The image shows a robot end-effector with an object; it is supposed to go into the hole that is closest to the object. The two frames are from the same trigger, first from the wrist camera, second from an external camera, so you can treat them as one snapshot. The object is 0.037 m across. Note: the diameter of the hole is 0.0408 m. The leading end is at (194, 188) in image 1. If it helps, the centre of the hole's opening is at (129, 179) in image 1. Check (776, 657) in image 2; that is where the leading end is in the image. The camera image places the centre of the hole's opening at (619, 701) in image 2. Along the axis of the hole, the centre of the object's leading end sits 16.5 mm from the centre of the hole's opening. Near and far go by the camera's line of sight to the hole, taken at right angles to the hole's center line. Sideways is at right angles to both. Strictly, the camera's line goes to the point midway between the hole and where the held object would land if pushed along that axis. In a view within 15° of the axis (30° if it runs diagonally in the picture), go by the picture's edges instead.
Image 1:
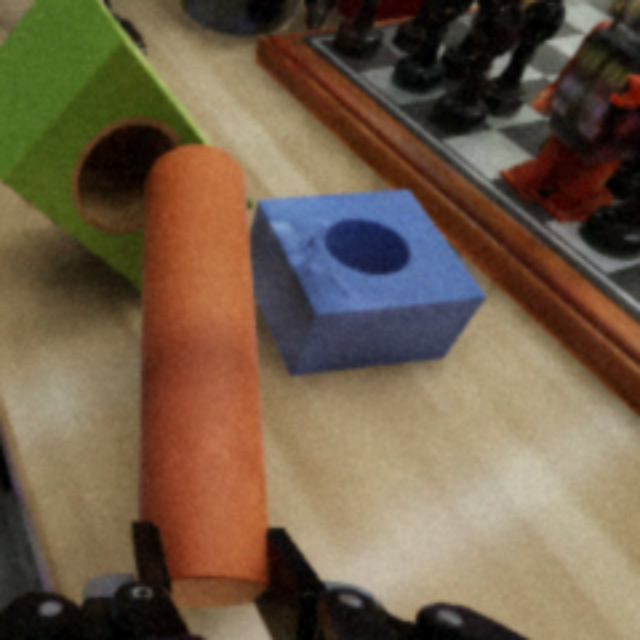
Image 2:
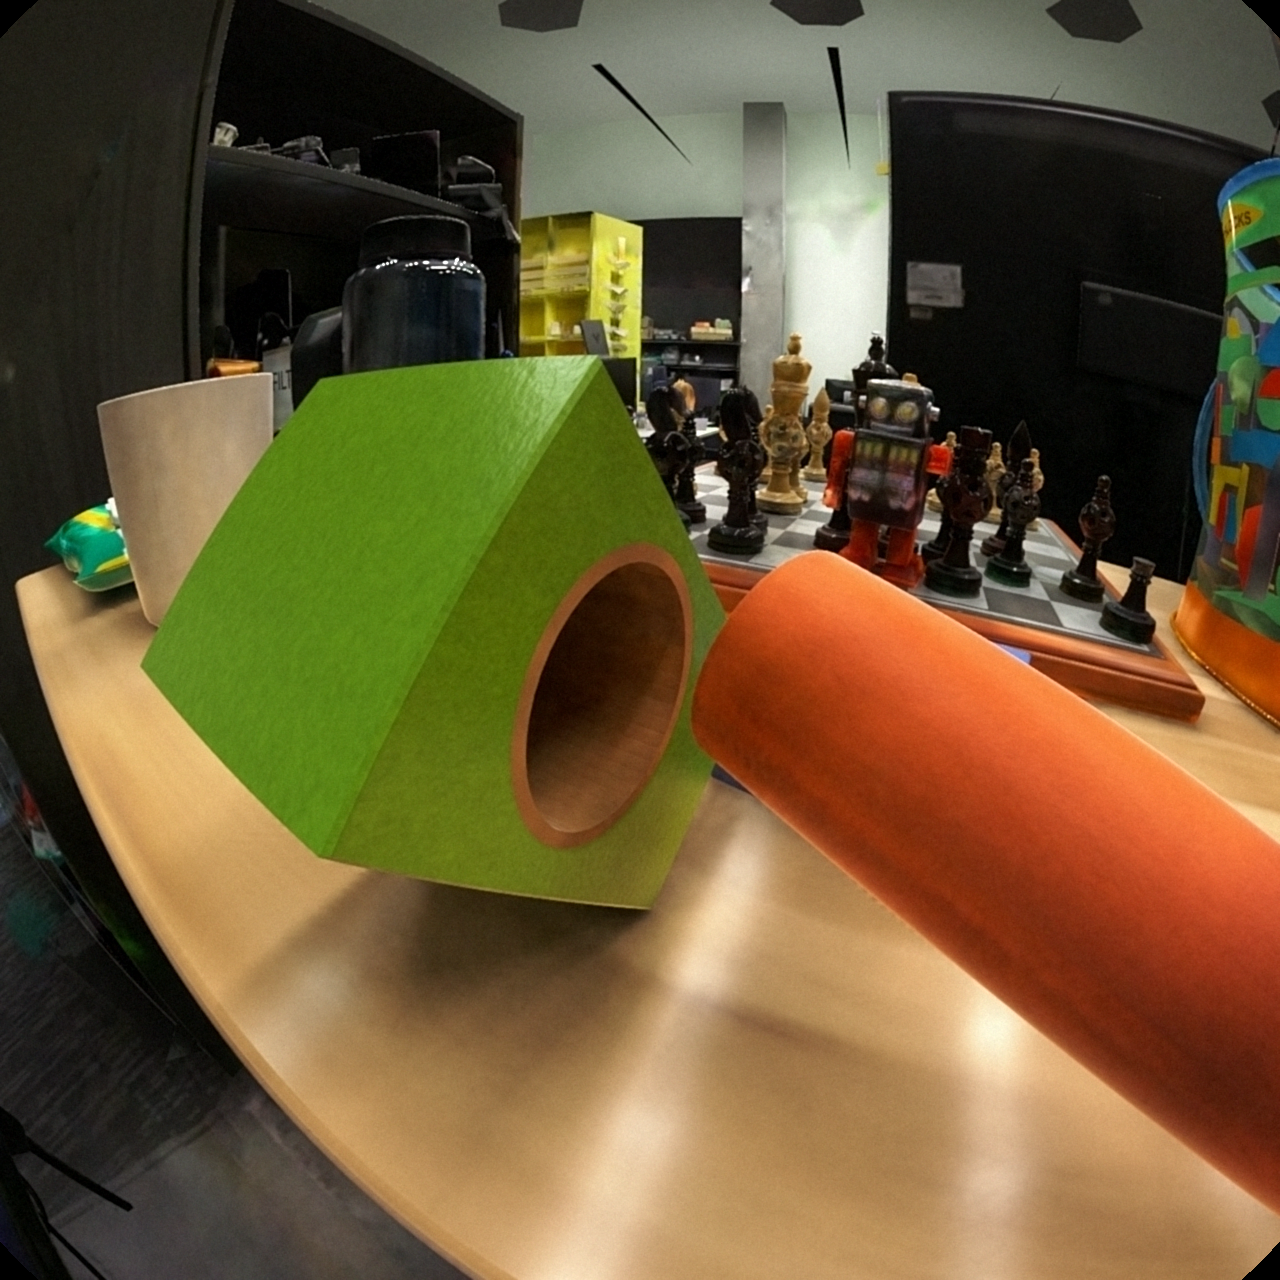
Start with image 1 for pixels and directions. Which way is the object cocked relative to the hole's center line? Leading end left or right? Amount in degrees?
21° right
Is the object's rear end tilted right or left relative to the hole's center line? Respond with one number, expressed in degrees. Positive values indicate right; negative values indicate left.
-21
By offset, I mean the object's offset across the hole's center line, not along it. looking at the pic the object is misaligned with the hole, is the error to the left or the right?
to the right
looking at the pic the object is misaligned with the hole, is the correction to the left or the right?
to the left
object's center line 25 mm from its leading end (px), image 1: (195, 240)
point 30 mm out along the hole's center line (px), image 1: (156, 228)
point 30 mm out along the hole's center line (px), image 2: (818, 768)
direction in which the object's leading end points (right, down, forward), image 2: [-0.61, -0.49, 0.62]
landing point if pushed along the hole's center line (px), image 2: (683, 632)
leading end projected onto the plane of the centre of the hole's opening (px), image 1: (178, 163)
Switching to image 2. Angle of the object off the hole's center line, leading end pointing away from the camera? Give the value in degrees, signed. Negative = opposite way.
12
